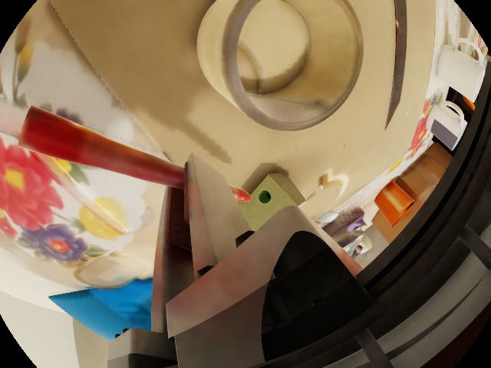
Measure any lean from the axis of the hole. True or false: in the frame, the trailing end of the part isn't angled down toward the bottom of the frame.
True
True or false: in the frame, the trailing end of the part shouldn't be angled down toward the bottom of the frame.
False
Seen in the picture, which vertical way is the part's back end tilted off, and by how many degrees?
Up, 13°
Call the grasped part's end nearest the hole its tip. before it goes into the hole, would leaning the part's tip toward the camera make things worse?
no
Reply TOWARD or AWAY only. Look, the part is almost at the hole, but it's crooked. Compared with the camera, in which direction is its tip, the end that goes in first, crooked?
AWAY
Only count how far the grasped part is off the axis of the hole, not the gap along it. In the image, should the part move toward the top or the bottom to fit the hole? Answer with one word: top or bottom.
bottom
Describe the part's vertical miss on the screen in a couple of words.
Too far up
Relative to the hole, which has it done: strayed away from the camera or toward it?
toward
